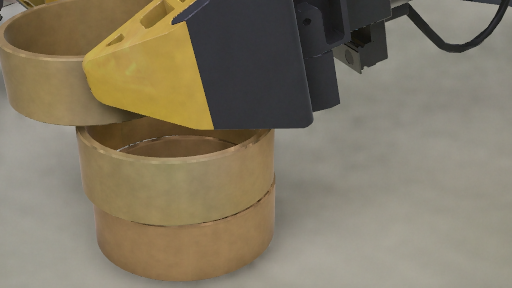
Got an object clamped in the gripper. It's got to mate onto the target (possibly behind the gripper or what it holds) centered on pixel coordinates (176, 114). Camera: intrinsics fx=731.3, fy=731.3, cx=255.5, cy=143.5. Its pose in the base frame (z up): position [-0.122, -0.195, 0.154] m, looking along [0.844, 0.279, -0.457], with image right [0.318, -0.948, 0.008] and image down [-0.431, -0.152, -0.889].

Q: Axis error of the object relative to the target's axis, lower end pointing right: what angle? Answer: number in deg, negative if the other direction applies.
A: +2.6
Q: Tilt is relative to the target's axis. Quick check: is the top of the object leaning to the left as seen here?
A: Yes.
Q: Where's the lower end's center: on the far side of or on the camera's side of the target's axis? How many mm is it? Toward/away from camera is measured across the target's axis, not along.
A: far side, 20.7 mm
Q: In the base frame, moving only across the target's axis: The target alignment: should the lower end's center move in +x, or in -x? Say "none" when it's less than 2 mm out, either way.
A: -x
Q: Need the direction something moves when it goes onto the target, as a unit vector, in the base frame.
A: [0.00, 0.00, -1.00]
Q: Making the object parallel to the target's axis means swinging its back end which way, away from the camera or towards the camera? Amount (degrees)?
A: away, 0.9°
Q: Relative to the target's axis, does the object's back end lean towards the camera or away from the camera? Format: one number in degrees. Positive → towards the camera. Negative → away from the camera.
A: +0.9
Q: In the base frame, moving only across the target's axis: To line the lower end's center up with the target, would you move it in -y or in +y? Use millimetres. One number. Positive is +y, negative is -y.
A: -30.8
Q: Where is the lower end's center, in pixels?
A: (105, 83)
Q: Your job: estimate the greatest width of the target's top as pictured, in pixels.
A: 199 px
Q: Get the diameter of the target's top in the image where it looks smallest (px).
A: 84 px
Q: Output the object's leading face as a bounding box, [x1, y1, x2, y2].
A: [8, 49, 199, 127]
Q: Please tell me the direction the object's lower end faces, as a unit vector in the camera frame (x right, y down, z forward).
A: [0.03, 0.88, 0.48]
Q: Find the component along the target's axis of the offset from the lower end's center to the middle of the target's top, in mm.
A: 4.5 mm
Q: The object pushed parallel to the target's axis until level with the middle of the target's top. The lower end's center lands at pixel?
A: (106, 95)
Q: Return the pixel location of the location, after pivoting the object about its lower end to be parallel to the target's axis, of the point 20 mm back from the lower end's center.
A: (100, 31)
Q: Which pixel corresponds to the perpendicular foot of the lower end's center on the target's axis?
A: (175, 102)
